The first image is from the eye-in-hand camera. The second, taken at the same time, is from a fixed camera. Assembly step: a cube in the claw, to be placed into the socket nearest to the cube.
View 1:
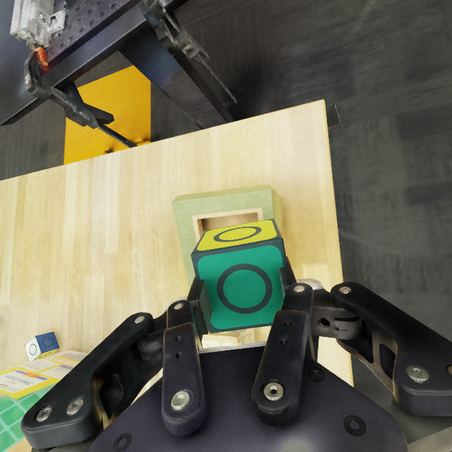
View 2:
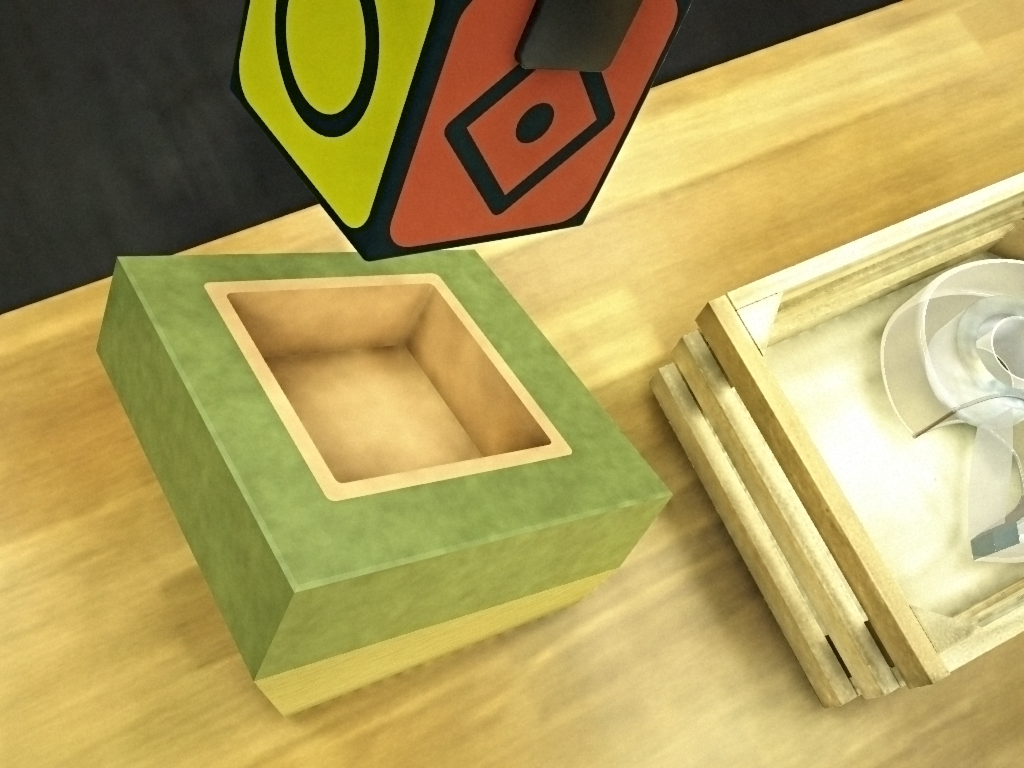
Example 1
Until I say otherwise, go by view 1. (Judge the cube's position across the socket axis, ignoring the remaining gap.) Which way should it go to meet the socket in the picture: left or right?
Left
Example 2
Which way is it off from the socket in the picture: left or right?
Right
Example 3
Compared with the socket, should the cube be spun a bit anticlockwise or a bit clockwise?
clockwise
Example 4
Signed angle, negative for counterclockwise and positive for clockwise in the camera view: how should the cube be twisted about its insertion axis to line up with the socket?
4°
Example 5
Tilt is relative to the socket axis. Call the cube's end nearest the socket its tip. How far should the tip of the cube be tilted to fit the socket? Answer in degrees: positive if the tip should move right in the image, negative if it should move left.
-2°
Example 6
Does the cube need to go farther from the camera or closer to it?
Farther from the camera, by 8 mm.
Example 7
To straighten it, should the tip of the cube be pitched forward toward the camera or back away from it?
The tip should be pitched forward toward the camera.
